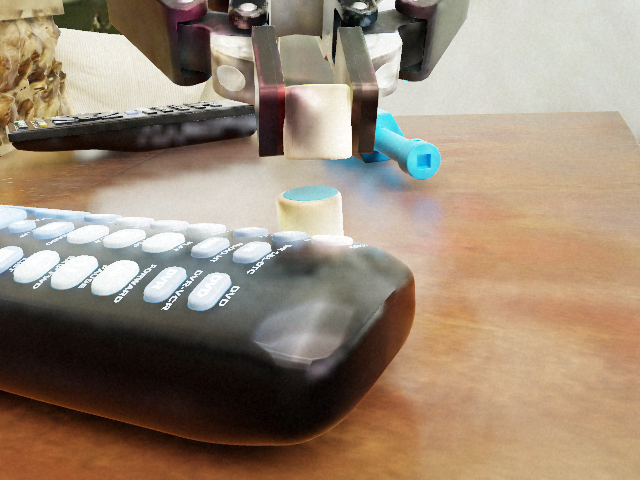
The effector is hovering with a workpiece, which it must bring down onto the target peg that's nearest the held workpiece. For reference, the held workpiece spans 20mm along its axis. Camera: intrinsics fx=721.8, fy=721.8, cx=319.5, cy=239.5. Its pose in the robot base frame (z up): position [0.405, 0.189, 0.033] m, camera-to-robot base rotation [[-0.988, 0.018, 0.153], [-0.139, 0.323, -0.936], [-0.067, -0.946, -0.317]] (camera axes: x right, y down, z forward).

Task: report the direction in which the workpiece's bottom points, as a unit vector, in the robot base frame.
[0.01, 0.17, -0.99]

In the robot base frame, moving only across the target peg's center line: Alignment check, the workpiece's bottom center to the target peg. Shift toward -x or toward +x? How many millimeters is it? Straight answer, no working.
+x, 3.5 mm

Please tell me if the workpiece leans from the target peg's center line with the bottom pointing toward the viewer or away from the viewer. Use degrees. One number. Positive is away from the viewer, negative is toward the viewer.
-10

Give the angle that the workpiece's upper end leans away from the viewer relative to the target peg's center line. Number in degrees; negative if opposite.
10

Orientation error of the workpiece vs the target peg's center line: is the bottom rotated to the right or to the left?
left

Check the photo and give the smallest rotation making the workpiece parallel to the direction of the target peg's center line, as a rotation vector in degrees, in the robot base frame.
[-10, 1, 0]

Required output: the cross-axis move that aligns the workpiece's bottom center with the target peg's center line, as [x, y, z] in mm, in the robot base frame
[3.5, -0.6, 0.0]

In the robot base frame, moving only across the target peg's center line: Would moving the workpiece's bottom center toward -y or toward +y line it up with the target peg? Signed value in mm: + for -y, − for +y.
0.6
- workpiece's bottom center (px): (318, 158)
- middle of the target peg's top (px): (308, 193)
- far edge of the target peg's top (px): (307, 185)
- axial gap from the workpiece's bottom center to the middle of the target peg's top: 9.8 mm
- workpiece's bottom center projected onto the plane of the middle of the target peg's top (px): (320, 193)
